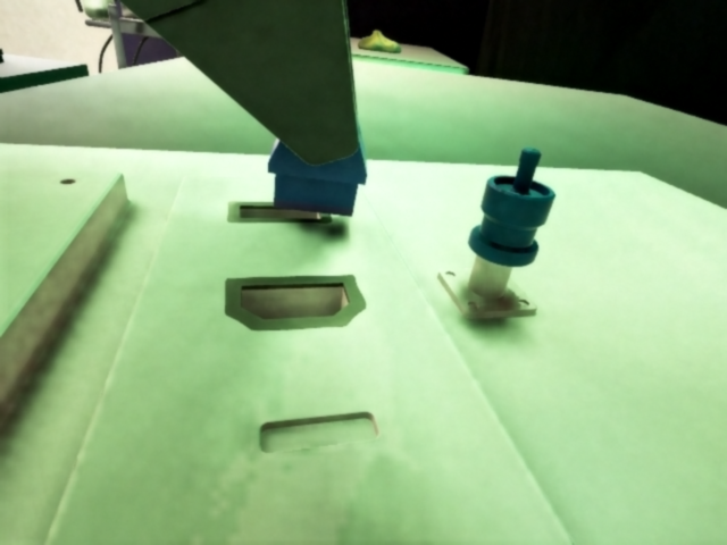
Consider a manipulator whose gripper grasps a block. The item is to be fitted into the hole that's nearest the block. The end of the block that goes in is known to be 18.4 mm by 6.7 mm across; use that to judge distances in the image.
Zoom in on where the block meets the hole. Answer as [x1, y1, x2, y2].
[190, 60, 410, 280]
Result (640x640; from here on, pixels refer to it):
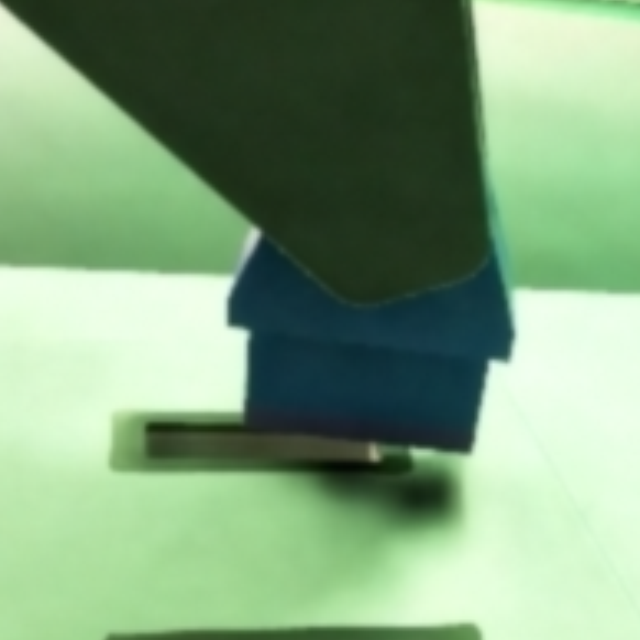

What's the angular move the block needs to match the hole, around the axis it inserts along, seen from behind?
10.2 degrees counterclockwise

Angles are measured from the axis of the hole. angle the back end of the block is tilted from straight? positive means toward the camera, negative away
+10.3°

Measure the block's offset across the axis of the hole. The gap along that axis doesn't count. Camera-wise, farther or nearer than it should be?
Nearer

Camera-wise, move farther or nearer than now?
Farther

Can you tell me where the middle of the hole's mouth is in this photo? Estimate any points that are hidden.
x=263, y=441

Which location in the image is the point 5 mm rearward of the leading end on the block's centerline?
x=367, y=366

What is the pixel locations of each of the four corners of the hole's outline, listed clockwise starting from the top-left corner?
x=144, y=421, x=372, y=425, x=384, y=461, x=142, y=459

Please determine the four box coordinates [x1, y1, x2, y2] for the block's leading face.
[242, 384, 472, 456]

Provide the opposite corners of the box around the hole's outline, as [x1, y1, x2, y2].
[142, 421, 384, 461]

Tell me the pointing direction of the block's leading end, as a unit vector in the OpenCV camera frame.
[-0.16, 0.74, 0.65]

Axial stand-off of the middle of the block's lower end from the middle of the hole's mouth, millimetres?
4 mm

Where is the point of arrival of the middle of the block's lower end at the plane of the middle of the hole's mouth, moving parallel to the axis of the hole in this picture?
x=359, y=459

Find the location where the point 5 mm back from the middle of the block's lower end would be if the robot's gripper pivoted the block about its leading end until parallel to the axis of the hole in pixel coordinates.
x=364, y=361
